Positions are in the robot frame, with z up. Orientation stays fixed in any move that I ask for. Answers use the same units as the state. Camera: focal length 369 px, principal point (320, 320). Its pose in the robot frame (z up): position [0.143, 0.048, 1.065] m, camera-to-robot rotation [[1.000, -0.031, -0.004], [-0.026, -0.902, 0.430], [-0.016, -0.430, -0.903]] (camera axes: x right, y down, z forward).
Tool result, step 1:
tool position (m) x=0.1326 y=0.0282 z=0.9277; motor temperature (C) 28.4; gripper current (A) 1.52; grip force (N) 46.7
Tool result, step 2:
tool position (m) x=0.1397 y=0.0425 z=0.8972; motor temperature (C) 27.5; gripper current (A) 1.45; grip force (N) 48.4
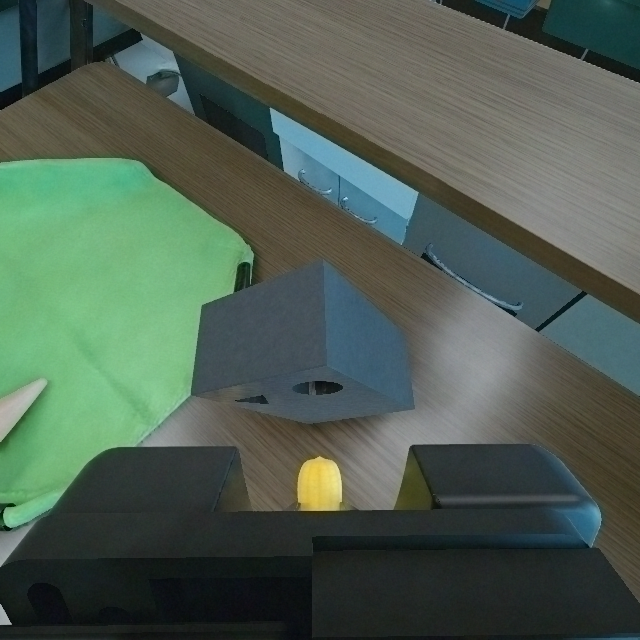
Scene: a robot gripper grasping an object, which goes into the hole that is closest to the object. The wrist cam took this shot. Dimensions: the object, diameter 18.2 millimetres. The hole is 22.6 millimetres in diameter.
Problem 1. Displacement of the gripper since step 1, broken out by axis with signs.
x=0.0071 y=0.0143 z=-0.0305
